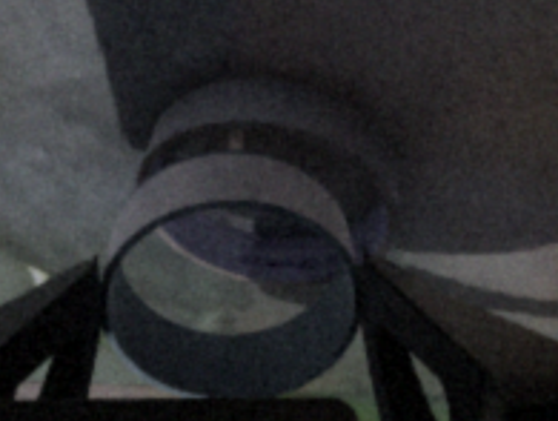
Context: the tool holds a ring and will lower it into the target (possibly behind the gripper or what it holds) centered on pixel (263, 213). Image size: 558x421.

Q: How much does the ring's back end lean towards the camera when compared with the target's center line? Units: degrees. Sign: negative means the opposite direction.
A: 18
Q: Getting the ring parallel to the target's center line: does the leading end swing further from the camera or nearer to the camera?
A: Nearer
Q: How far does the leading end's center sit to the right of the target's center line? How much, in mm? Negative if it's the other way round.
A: -6.8
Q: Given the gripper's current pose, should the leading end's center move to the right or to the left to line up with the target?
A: Right
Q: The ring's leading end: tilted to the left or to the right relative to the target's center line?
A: Left
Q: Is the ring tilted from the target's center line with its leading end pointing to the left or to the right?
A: Left
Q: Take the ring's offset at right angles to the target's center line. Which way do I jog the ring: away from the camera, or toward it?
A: away
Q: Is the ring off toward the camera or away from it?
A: toward
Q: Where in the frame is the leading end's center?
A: (230, 250)
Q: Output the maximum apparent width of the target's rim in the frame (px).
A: 245 px
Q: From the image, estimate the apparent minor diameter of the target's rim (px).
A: 146 px
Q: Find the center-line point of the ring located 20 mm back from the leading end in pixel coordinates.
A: (231, 310)
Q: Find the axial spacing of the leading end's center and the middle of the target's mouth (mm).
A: 16.6 mm
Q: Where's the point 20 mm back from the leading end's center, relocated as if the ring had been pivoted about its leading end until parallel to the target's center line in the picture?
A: (214, 325)
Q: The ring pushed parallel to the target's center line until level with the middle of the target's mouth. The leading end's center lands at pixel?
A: (241, 197)
